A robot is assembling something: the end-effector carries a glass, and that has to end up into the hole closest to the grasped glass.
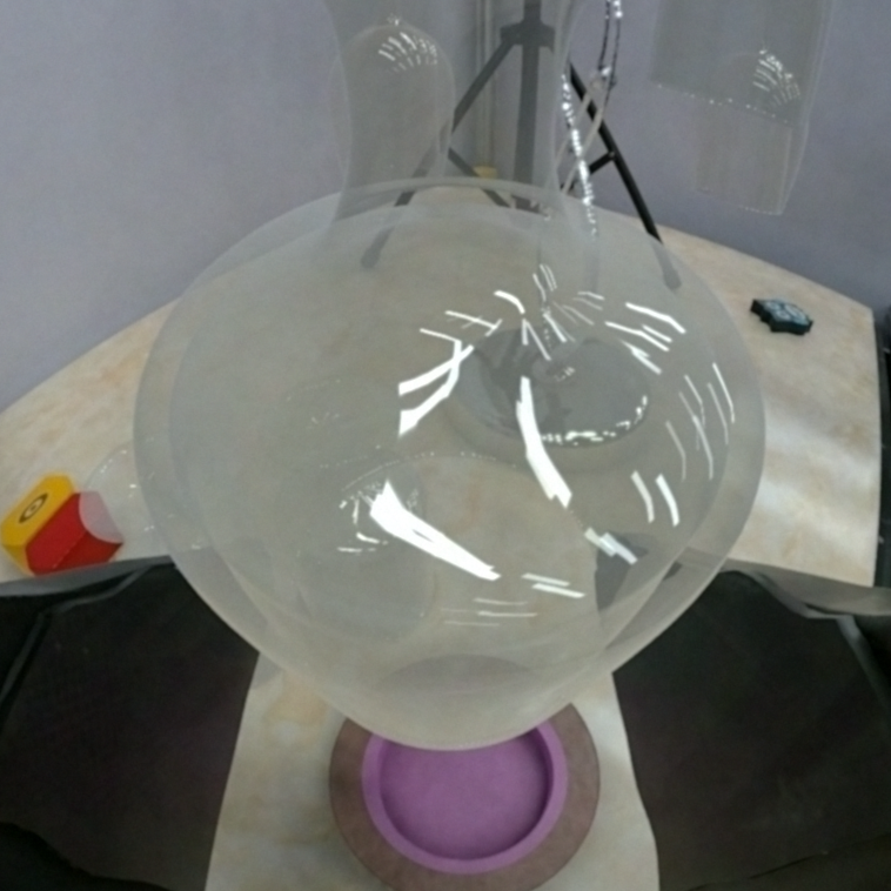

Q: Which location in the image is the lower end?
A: (448, 585)
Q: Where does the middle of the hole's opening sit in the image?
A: (464, 773)
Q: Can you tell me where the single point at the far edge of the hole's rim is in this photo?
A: (465, 693)
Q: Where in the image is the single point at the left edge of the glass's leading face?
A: (290, 581)
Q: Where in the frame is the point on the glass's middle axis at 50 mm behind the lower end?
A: (449, 443)
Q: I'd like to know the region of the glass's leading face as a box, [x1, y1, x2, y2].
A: [289, 452, 607, 749]
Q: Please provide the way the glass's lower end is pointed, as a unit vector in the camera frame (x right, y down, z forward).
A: [-0.02, 0.49, 0.87]
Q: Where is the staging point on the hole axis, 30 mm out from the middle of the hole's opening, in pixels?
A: (465, 752)
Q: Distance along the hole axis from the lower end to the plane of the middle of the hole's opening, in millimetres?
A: Unclear when looking along the axis: about 108 to 130 mm. A look from the side would help.
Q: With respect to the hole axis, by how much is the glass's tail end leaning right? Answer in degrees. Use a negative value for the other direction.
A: 1
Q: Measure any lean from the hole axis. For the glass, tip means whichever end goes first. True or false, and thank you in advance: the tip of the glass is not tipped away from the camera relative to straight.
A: False
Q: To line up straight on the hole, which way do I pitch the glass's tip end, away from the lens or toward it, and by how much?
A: Toward the lens, 13°
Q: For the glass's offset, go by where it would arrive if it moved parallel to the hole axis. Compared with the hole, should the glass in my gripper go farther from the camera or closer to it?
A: It should go closer to the camera.
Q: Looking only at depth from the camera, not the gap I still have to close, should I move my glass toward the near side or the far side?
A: Toward the near side.
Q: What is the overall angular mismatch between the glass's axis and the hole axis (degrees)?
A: 13°
